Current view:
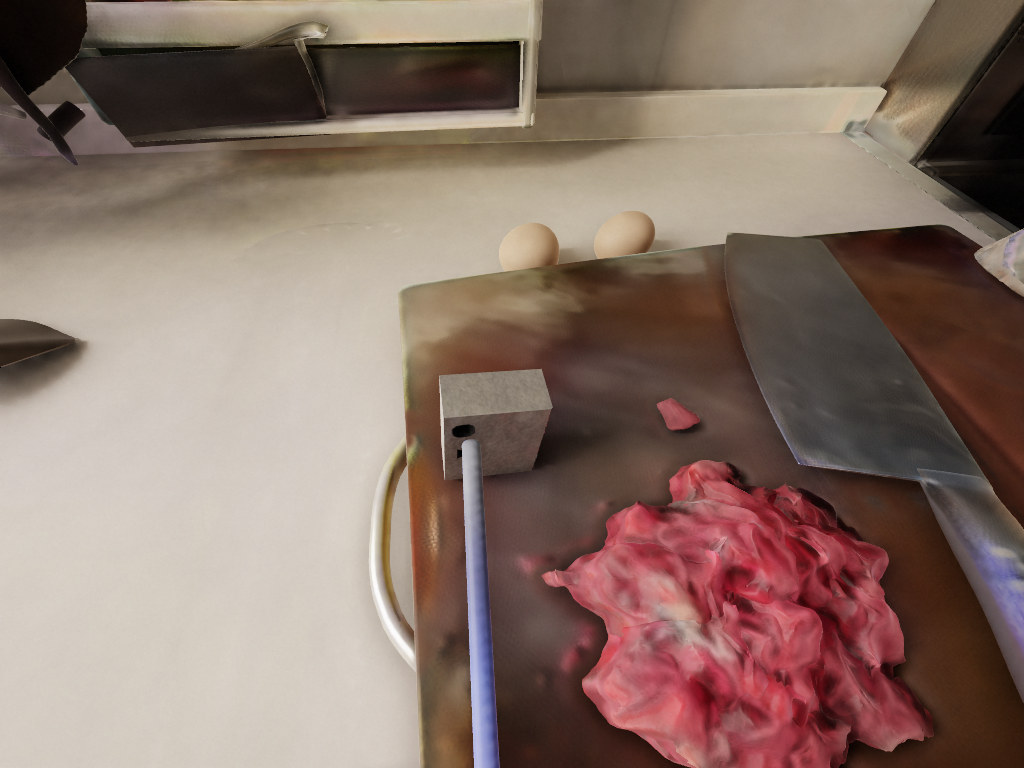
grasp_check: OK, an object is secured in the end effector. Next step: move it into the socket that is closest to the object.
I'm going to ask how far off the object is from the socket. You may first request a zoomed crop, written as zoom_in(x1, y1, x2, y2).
zoom_in(400, 390, 540, 530)
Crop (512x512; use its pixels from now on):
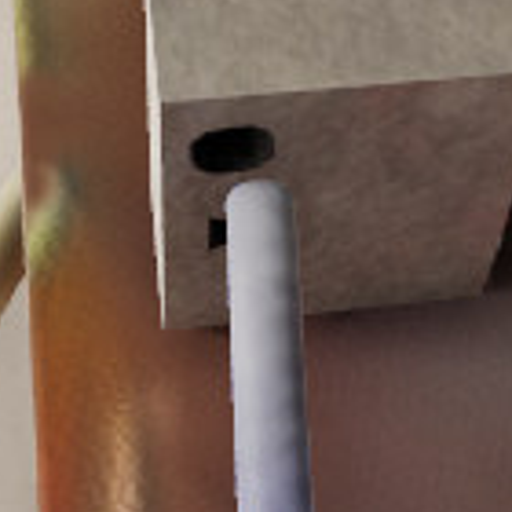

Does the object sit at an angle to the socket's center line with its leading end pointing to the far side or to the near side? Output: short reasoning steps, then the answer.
If it were straight, the object would be seen about 60° from end-on
It's seen about 67° from end-on
Its tail end leans 67 - 60 = 7° to the far side, so its leading end points to the near side
Answer: near side

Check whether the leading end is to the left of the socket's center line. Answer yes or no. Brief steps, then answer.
Leading end at (260, 190), socket at (232, 150)
Gap along the axis ≈ 6.3 mm
Pushed straight in, it lands at (252, 138)
Its miss has a component of 22.1 px right
Scale that way ≈ 9.65 px/mm
Offset = 22.1 / 9.65 = 2.3 mm
Answer: no

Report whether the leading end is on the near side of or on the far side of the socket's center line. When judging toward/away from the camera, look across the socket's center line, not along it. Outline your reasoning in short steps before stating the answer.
Leading end at (260, 190), socket at (232, 150)
Gap along the axis ≈ 6.3 mm
Pushed straight in, it lands at (252, 138)
Its miss has a component of 8.6 px to the near side
Scale that way ≈ 5.13 px/mm
Offset = 8.6 / 5.13 = 1.7 mm
Answer: near side

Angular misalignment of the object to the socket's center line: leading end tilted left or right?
right

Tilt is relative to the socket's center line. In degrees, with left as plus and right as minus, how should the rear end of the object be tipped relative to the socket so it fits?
-5°
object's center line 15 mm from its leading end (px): (267, 334)
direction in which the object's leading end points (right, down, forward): [-0.10, -0.85, 0.51]
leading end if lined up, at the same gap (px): (238, 202)
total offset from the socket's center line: 2.8 mm
